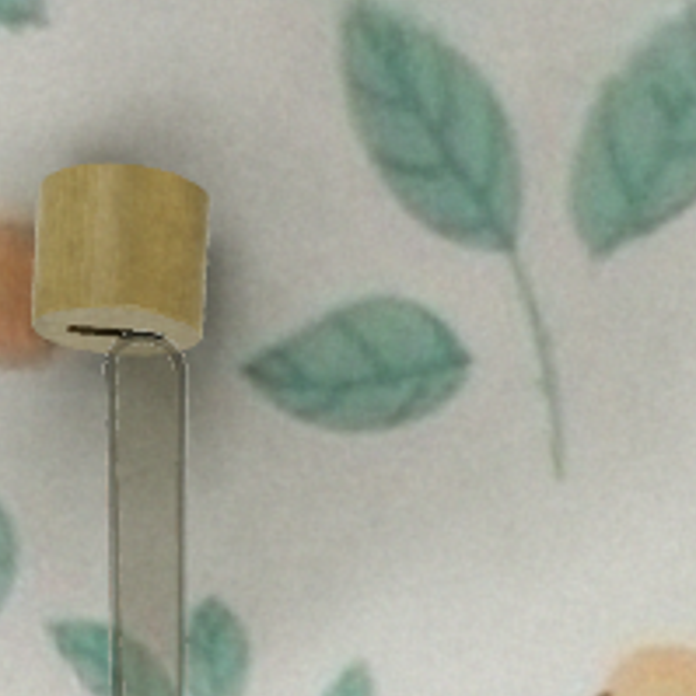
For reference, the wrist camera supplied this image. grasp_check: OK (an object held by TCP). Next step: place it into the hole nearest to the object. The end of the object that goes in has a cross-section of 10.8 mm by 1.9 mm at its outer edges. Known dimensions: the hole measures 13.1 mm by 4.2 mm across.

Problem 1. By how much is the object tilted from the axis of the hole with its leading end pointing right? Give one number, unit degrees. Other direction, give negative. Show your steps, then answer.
Leading end at (145,331)
30 mm back along its center line: (146,566)
If it were straight, that would be at (131,566)
The difference has a component of 15.3 px right
At about 7.82 px/mm, that's 15.3 / 7.82 = 2.0 mm
Its tail end leans asin(2.0 / 30) = 4° that way, so its leading end points left
So: -4
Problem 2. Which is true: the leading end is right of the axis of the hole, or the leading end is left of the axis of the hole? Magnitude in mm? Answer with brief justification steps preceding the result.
Leading end at (145,331), hole at (116,333)
Gap along the axis ≈ 0.7 mm
Pushed straight in, it lands at (145,326)
Its miss has a component of 28.5 px right
Scale that way ≈ 7.75 px/mm
Offset = 28.5 / 7.75 = 3.7 mm
So: Right, 3.7 mm
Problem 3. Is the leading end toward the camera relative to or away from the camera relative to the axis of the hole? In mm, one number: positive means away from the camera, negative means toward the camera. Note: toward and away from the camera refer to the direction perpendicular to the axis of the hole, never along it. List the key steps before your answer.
Leading end at (145,331), hole at (116,333)
Gap along the axis ≈ 0.7 mm
Pushed straight in, it lands at (145,326)
Its miss has a component of 9.1 px toward the camera
Scale that way ≈ 2.11 px/mm
Offset = 9.1 / 2.11 = 4.3 mm
So: -4.3
